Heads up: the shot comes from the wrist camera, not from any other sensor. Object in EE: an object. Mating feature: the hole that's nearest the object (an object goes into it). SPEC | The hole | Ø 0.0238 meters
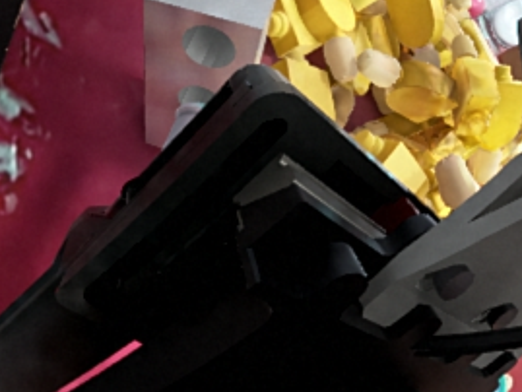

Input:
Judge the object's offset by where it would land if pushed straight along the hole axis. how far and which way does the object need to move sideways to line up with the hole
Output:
2.9 mm left
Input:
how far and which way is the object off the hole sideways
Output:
2.9 mm right
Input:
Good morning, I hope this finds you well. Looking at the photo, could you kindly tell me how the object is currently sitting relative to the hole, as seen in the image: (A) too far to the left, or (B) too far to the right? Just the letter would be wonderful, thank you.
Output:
B
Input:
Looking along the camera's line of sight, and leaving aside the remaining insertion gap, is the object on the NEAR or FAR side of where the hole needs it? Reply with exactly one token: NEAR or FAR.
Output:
NEAR
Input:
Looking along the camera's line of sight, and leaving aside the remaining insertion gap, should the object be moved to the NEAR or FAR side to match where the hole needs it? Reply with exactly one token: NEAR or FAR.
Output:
FAR
